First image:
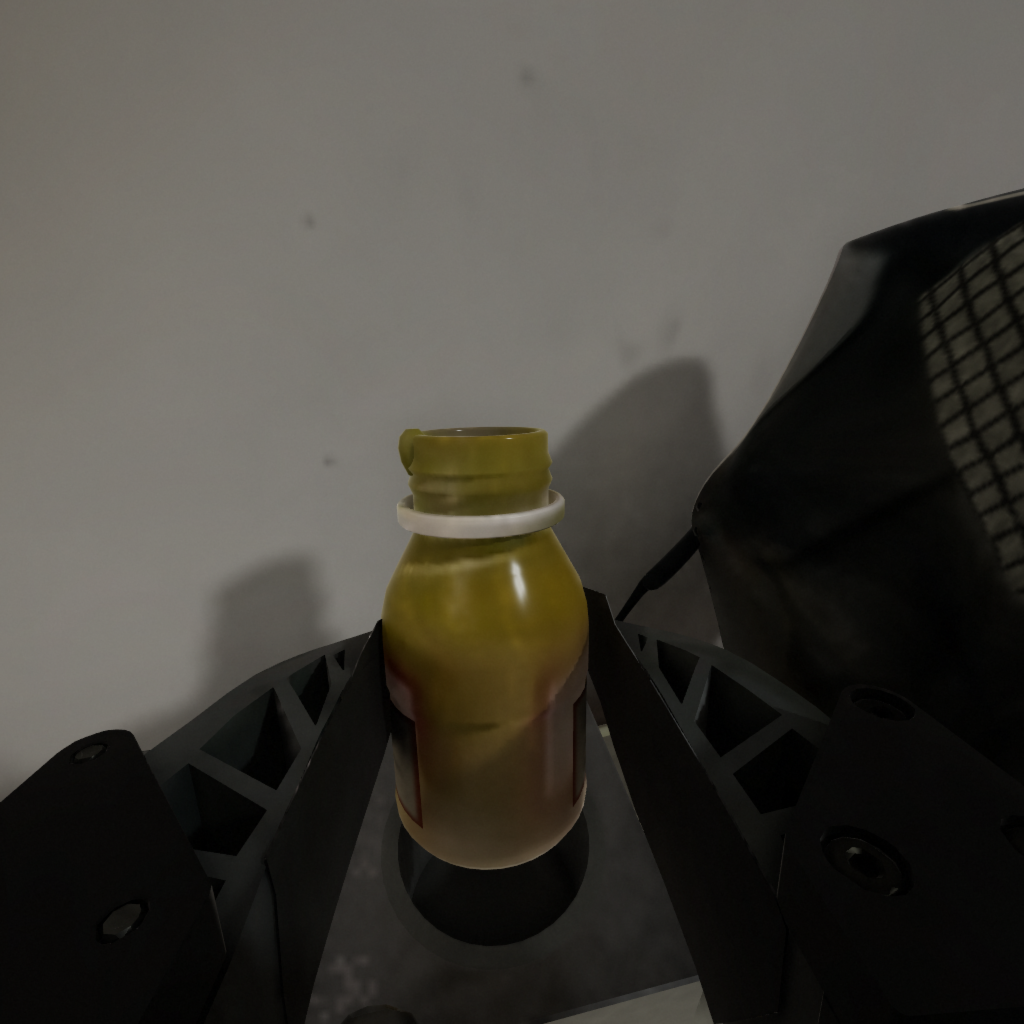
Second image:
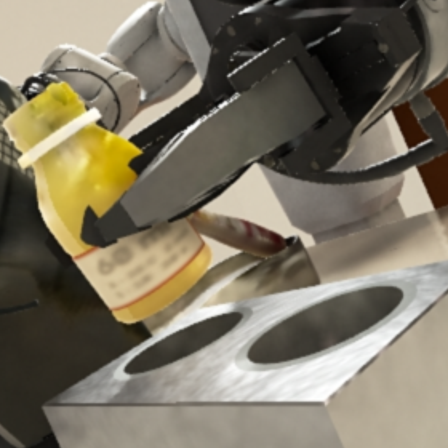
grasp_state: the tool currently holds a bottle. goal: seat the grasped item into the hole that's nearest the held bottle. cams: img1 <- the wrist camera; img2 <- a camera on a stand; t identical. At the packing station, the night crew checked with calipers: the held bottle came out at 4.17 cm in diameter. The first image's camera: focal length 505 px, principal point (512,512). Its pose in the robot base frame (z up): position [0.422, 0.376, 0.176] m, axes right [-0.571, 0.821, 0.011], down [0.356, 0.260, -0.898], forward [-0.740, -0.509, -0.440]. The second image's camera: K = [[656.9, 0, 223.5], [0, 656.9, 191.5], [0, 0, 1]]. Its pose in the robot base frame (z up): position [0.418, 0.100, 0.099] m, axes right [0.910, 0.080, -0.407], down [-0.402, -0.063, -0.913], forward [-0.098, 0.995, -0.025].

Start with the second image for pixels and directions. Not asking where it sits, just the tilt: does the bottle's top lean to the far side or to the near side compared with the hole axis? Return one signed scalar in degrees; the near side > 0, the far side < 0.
6.5
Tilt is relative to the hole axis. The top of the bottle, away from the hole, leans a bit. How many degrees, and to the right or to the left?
11.2° to the left
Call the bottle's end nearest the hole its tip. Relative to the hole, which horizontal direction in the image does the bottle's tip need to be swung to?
Left
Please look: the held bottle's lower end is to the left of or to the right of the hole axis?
Right
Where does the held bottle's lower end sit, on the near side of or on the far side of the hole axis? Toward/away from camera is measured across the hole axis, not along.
Far side
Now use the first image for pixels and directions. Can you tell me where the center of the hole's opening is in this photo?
(494,831)
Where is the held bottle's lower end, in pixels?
(492,793)
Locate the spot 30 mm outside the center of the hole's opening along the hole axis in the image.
(493,747)
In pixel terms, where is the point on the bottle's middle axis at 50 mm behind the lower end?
(484,583)
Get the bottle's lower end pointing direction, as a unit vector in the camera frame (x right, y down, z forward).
[0.02, 0.97, 0.23]
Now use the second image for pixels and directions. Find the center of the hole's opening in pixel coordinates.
(183,341)
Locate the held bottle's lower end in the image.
(169,290)
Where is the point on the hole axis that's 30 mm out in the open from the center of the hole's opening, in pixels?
(149,265)
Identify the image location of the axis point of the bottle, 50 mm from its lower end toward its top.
(87,176)
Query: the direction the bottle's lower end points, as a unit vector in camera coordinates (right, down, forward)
[0.56, 0.81, 0.16]
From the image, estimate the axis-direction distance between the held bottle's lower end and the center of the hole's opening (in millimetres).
18.8 mm
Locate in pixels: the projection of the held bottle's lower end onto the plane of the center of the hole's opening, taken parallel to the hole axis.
(190,337)
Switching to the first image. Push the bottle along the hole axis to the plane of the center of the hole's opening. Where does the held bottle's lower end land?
(492,844)
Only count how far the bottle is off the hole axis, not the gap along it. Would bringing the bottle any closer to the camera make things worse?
Yes
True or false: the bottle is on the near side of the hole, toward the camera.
True
